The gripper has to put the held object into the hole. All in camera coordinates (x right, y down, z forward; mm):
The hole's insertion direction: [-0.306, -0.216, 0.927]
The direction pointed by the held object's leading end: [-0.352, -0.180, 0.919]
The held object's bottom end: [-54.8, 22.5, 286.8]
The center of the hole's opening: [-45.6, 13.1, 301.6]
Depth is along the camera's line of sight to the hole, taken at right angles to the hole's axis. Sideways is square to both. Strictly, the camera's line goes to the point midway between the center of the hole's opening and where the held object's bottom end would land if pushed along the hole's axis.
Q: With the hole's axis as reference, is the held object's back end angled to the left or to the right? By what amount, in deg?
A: Right, 3°

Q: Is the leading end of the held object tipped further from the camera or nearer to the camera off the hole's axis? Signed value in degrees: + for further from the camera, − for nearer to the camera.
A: 1

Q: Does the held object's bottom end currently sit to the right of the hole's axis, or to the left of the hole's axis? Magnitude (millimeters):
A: Left, 15.0 mm
